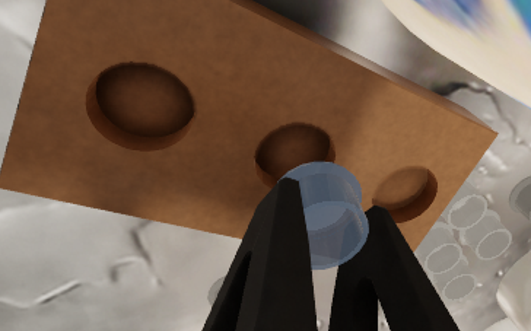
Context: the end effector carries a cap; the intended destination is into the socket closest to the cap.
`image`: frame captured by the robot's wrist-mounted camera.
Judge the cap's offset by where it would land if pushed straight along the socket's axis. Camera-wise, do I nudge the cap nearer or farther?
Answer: farther

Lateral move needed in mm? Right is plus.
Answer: -1.9 mm

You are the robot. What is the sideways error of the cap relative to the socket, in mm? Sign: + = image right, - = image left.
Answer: +1.9 mm

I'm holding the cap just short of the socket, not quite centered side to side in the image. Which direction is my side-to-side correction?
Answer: Leftward.
